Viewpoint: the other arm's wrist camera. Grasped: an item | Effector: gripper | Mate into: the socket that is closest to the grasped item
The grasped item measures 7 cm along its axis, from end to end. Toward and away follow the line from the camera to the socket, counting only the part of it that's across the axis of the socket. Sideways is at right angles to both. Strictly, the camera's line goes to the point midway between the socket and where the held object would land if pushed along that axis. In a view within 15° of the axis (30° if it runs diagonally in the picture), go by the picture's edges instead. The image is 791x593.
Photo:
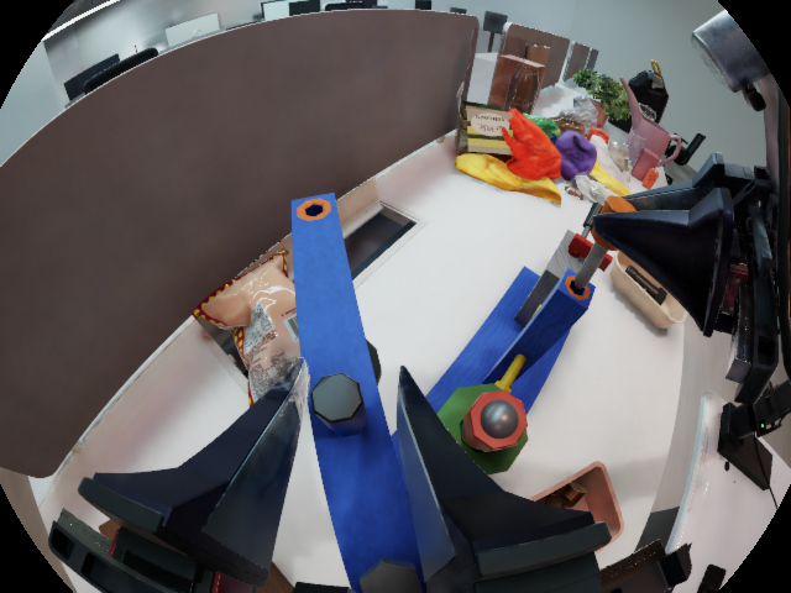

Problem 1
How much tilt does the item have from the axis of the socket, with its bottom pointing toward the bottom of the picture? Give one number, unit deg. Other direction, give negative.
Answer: 4
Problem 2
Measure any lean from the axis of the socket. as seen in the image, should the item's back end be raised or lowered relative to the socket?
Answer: it should be lowered.
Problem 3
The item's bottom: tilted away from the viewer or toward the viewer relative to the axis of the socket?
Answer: Away
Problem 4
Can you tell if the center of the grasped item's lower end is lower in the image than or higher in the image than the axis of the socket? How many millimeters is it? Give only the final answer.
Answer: 1 mm higher
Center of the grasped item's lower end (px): [578, 285]
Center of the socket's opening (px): [577, 287]
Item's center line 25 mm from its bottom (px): [593, 261]
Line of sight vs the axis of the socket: 50 deg
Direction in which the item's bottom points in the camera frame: [0.05, 0.59, 0.81]
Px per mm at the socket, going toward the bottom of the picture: 1.4
